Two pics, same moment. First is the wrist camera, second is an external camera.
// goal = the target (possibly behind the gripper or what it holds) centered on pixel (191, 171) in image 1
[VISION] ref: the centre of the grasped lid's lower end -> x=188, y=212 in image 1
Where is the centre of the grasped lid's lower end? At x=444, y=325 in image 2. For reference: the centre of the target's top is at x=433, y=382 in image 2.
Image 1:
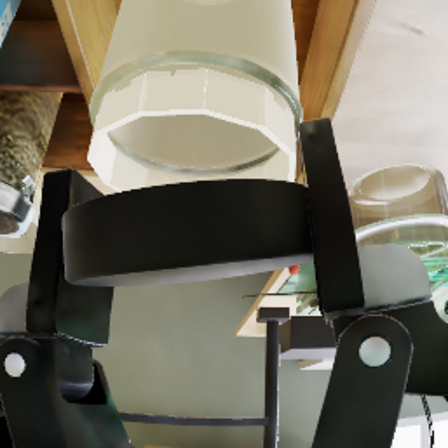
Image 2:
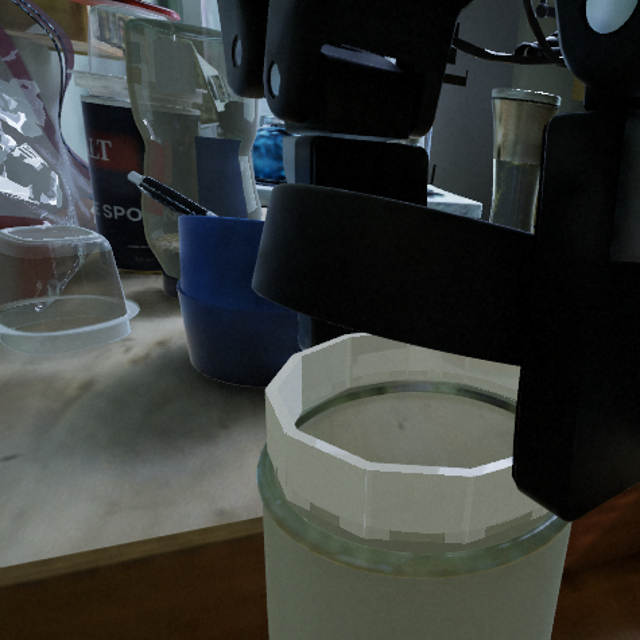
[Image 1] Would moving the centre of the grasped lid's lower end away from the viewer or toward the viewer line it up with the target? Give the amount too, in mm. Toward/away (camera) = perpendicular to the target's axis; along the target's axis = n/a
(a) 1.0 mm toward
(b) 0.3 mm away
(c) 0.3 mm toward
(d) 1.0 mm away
a

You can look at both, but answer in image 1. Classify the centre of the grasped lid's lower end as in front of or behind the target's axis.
behind

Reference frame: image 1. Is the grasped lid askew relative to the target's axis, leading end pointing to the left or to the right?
left

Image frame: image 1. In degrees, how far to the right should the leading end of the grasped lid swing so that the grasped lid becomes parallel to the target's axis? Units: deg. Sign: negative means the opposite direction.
10

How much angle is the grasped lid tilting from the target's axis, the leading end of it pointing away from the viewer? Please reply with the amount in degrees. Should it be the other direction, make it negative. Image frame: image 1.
-11

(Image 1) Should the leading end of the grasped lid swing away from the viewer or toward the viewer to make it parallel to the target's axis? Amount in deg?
away, 11°

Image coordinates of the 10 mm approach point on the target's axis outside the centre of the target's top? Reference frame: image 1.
x=187, y=215

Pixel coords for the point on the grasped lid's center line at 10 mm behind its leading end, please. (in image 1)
x=192, y=260

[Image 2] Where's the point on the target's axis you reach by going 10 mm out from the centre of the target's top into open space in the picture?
x=438, y=318

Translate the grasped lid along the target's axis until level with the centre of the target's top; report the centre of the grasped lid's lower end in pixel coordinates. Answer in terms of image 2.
x=439, y=382

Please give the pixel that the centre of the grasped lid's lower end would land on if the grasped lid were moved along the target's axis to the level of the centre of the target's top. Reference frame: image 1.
x=191, y=173

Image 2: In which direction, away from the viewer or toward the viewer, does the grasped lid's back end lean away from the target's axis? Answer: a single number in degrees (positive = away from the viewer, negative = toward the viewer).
13
